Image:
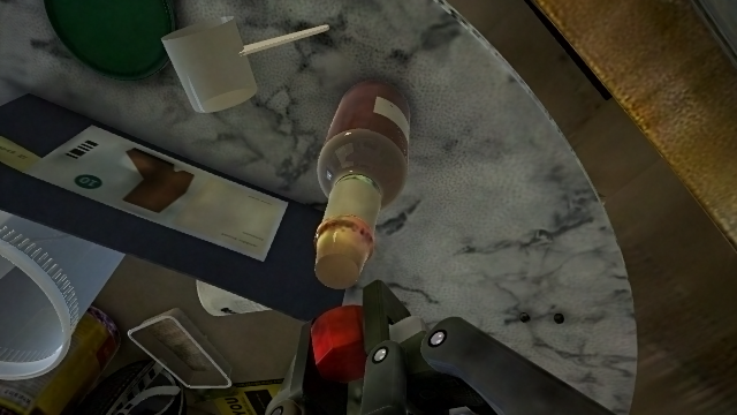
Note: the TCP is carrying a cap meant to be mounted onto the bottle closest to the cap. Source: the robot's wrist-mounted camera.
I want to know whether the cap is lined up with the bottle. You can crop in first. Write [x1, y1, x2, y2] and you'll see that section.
[260, 190, 460, 390]
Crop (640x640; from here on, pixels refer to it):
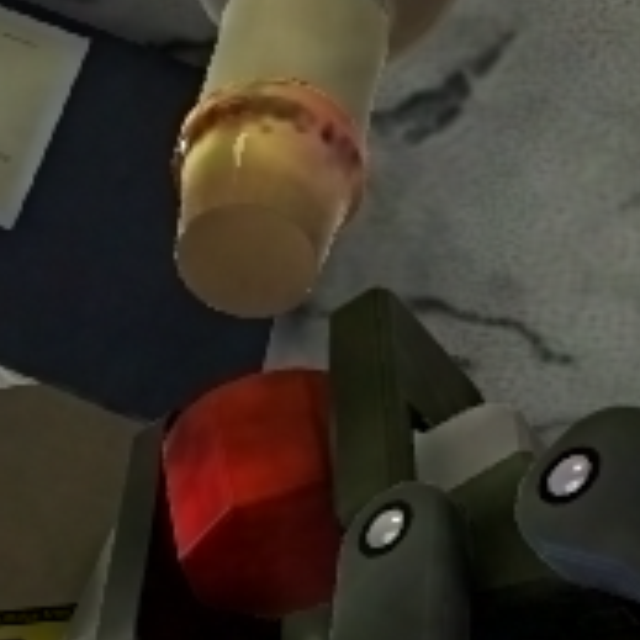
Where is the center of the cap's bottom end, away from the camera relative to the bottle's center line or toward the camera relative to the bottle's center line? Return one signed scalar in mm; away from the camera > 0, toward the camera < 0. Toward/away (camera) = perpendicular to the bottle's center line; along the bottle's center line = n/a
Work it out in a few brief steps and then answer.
Leading end at (272, 438), bottle at (246, 262)
Gap along the axis ≈ 26.8 mm
Pushed straight on, it lands at (302, 282)
Its miss has a component of 7.9 px away from the camera
Scale that way ≈ 6.23 px/mm
Offset = 7.9 / 6.23 = 1.3 mm
=> +1.3
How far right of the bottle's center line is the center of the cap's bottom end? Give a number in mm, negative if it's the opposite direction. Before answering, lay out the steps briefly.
Leading end at (272, 438), bottle at (246, 262)
Gap along the axis ≈ 26.8 mm
Pushed straight on, it lands at (302, 282)
Its miss has a component of 58.8 px right
Scale that way ≈ 8.05 px/mm
Offset = 58.8 / 8.05 = 7.3 mm
=> +7.3
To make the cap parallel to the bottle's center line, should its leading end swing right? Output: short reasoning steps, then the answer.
Leading end at (272, 438)
10 mm back along its center line: (290, 516)
If it were straight, that would be at (259, 507)
The difference has a component of 32.6 px right
At about 9.52 px/mm, that's 32.6 / 9.52 = 3.4 mm
Its rear end leans asin(3.4 / 10) = 20° that way, so its leading end points left
=> yes
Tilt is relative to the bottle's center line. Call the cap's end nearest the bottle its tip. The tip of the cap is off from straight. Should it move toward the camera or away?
away
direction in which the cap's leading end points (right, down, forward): [-0.22, -0.65, 0.72]
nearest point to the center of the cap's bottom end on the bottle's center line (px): (209, 416)
